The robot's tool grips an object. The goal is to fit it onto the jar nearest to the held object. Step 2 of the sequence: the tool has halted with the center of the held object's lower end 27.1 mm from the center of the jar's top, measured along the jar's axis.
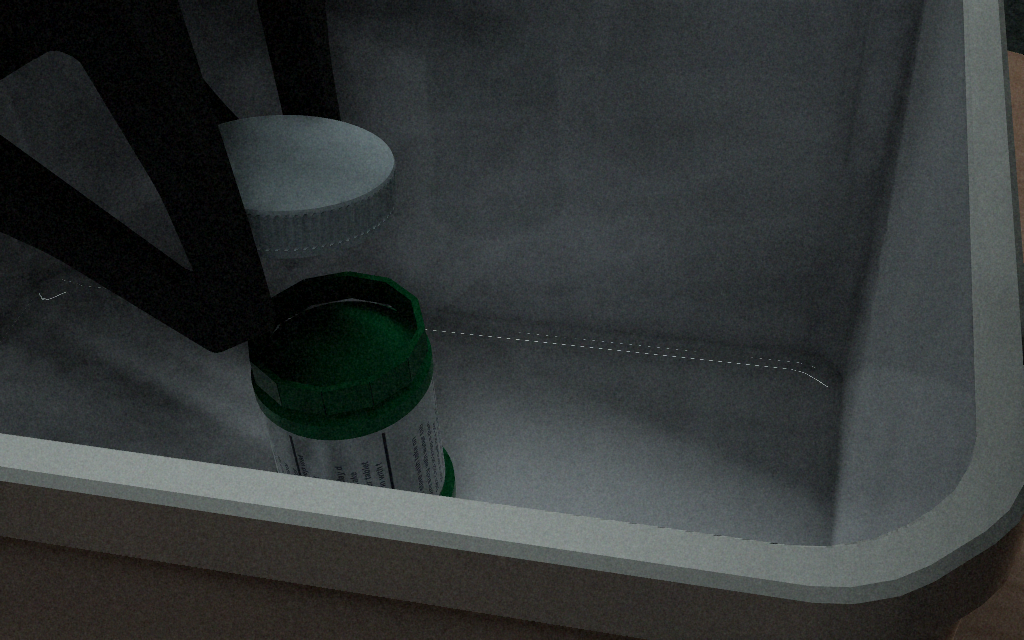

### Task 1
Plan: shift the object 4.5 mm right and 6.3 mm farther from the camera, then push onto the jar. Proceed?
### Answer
No. That move goes the wrong way. Swing the object's tail end 8° left and 8° closer to the camera, pivoting on its lower end. Move the object 4.5 mm right and 6.3 mm closer to the camera. Then slide it straight on.
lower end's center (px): [285, 203]
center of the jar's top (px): [335, 328]
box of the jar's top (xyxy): [247, 271, 423, 391]
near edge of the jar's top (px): [348, 389]
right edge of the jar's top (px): [423, 310]
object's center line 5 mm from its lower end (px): [284, 179]
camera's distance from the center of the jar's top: 26.3 cm
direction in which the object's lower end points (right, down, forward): [-0.05, 0.84, 0.53]
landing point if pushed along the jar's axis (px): [309, 313]
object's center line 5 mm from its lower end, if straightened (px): [280, 181]
